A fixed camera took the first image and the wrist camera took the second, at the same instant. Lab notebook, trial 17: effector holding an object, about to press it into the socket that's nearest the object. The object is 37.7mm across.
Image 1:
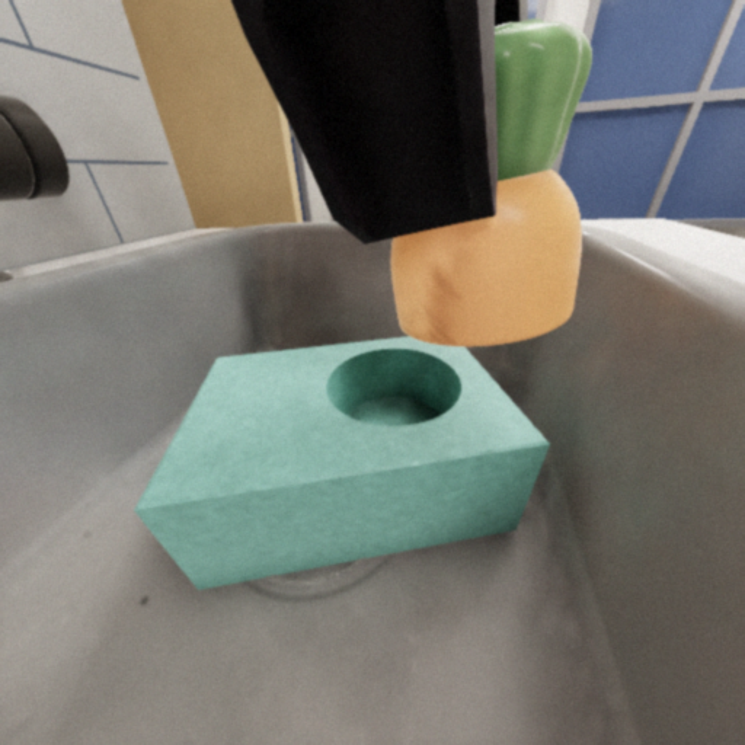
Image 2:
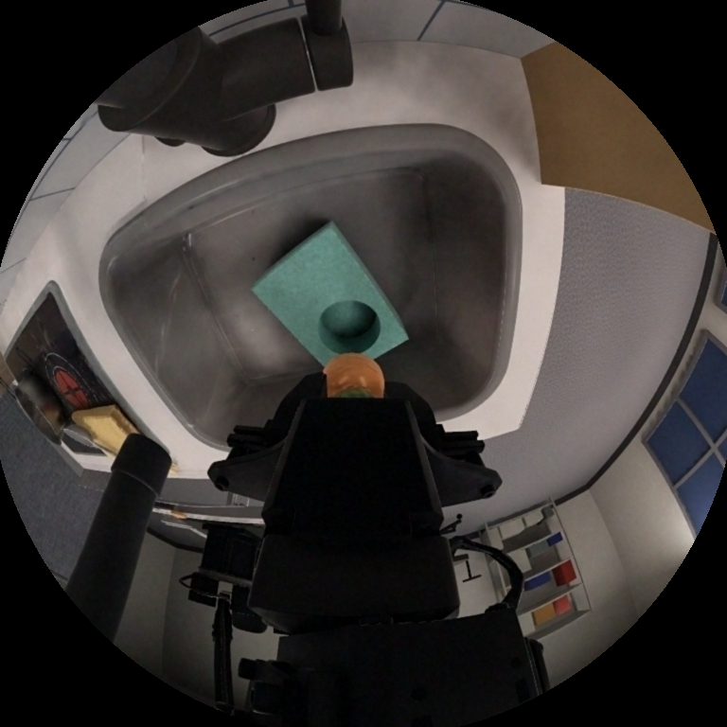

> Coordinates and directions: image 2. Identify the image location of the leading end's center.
(352, 379)
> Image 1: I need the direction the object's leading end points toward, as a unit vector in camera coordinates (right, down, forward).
[0.19, 0.85, 0.48]
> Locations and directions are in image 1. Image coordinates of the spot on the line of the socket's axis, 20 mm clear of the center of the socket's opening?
(392, 319)
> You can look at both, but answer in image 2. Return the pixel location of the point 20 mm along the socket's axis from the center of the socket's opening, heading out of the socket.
(350, 345)
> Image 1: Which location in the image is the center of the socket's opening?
(392, 380)
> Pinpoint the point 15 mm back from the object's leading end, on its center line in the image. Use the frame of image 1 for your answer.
(476, 245)
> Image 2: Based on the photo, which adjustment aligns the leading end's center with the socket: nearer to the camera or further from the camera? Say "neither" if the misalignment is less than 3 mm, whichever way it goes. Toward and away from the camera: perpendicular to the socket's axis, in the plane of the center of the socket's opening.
nearer
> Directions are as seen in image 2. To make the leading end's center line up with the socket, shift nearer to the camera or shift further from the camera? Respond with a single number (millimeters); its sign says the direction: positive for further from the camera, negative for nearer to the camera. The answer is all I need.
-21.6
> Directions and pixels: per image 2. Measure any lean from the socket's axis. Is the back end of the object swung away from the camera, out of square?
No
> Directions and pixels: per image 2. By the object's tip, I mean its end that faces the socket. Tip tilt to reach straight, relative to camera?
9° toward the camera.
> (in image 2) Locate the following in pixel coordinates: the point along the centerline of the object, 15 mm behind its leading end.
(353, 393)
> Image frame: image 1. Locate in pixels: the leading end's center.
(477, 312)
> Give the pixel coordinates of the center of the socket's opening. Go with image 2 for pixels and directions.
(349, 328)
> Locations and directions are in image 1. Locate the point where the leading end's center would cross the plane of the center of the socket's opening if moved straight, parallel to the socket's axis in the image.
(464, 395)
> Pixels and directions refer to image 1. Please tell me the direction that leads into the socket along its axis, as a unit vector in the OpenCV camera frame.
[0.04, 0.84, 0.55]
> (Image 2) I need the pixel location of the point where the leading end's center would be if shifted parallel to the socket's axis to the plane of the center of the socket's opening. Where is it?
(350, 356)
